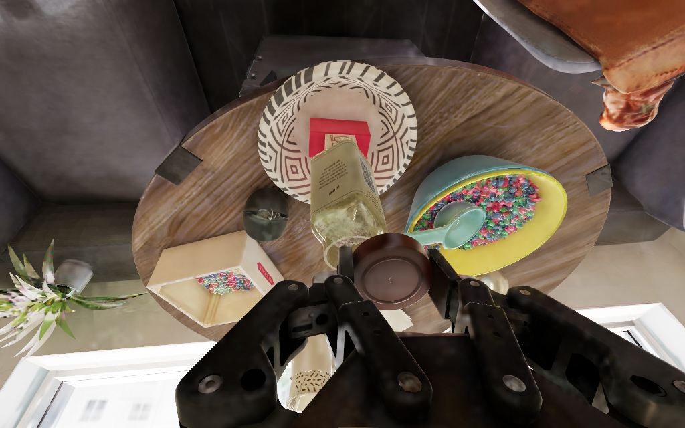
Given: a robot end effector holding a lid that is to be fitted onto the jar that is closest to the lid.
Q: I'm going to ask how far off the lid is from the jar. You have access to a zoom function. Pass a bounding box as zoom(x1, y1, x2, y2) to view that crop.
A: zoom(280, 160, 470, 350)
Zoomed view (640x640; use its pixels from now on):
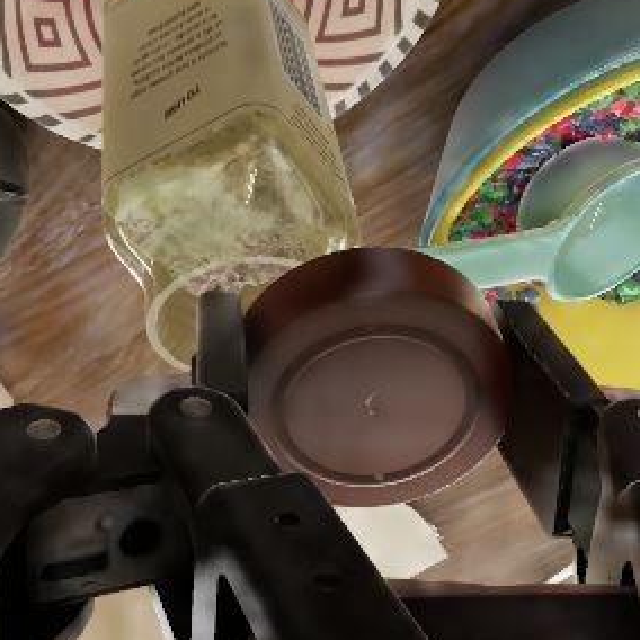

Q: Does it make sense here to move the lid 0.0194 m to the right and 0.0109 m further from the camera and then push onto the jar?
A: No. That move goes the wrong way. Swing the lid's rear end 15° further from the camera, pivoting on its leading end. Shift the lid 0.0194 m to the left and 0.0109 m further from the camera. Then slide it straight on.

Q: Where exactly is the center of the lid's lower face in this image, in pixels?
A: [362, 357]

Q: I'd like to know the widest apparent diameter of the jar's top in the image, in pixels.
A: 200 px

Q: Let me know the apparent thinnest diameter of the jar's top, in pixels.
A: 122 px

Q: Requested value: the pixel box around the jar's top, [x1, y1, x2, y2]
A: [146, 255, 345, 379]

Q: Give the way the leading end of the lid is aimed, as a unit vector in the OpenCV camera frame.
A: [-0.01, -0.50, 0.87]

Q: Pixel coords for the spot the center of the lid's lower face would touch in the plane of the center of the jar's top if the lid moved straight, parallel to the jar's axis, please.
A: [342, 269]

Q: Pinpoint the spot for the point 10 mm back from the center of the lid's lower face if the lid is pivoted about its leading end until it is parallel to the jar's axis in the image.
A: [374, 409]
